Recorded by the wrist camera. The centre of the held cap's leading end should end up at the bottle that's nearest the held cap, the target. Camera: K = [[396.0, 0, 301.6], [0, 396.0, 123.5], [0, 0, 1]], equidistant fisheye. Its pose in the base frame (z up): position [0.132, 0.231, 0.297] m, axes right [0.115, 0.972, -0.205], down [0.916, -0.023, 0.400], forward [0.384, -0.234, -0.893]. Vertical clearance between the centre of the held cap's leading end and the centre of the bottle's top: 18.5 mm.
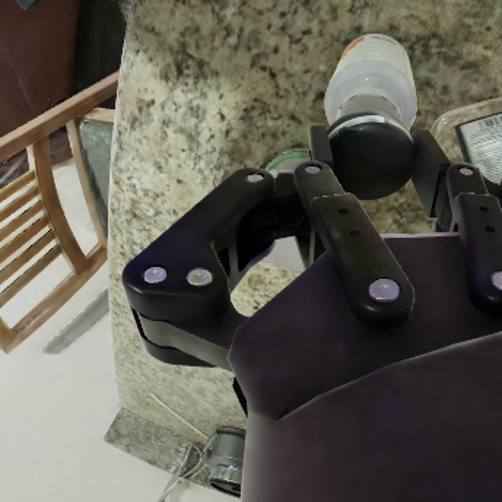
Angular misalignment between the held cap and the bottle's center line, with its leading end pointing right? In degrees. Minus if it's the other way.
-11
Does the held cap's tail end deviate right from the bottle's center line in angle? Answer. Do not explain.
Yes
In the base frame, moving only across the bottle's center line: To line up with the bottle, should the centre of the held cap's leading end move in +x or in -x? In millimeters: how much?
-x, 2.9 mm
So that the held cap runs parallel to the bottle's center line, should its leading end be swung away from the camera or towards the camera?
Away
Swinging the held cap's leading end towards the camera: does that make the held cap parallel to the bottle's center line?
No
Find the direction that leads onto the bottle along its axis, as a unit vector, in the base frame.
[0.00, 0.00, -1.00]
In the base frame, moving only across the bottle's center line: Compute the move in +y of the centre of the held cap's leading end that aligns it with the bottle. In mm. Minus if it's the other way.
-0.2
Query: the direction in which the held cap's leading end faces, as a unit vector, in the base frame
[-0.19, -0.16, -0.97]
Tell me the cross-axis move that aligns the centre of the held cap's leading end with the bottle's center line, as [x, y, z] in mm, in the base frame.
[-2.9, -0.2, 0.0]
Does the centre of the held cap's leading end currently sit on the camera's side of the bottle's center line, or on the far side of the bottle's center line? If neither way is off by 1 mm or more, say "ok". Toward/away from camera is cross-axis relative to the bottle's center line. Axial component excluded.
Far side
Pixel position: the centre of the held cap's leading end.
(366, 146)
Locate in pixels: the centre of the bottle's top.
(368, 124)
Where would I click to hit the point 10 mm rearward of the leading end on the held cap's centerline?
(369, 161)
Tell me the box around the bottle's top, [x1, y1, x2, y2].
[335, 92, 401, 153]
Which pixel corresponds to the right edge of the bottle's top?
(400, 128)
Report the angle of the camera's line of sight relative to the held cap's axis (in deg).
38°
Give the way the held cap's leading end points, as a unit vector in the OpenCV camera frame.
[0.03, -0.55, 0.83]
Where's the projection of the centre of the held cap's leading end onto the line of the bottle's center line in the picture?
(365, 141)
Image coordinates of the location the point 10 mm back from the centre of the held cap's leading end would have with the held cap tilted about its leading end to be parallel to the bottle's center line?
(365, 157)
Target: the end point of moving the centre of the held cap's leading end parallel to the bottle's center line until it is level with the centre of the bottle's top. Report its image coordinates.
(368, 129)
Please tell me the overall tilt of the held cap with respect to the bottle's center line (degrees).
14°
